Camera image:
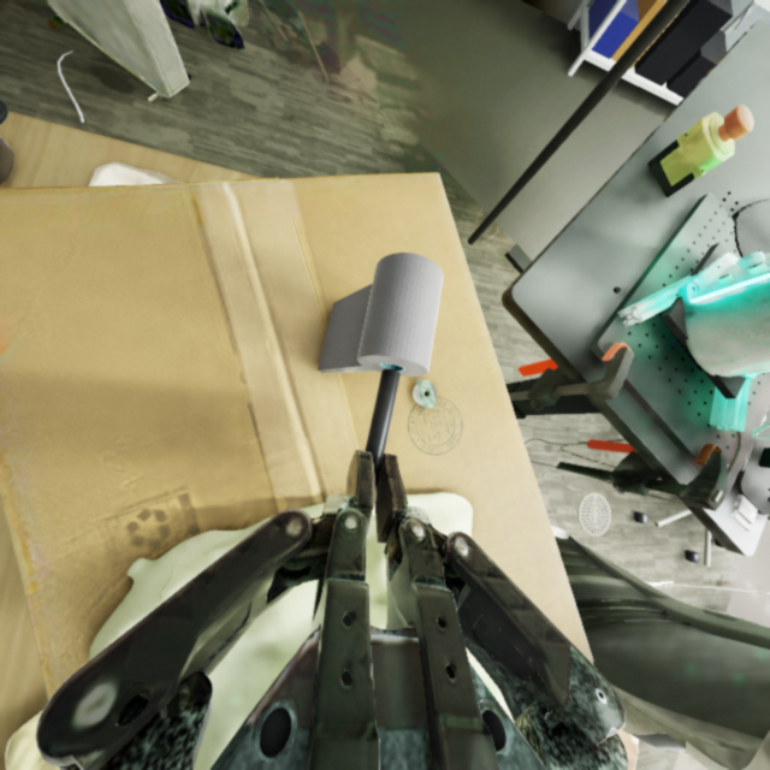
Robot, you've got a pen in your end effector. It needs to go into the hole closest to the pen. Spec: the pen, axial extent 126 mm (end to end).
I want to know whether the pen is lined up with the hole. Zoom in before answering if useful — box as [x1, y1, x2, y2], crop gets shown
[310, 340, 440, 470]
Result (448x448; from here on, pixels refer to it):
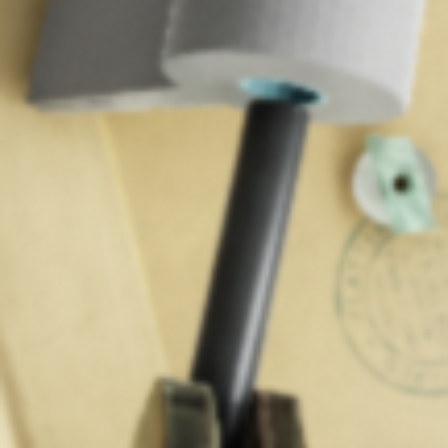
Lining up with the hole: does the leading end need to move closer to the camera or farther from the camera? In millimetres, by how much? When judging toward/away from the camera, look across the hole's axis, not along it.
Hard to tell from this view: probably between 4 mm closer and 8 mm farther. A closer look or another angle would help.
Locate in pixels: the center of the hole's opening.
(282, 92)
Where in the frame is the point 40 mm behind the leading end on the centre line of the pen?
(229, 348)
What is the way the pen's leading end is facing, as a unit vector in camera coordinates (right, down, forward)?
[0.20, -0.97, 0.10]
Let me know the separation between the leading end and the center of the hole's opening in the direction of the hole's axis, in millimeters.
1 mm
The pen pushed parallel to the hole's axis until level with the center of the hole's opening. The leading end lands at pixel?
(282, 94)
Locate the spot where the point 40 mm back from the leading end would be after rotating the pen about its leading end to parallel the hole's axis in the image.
(235, 350)
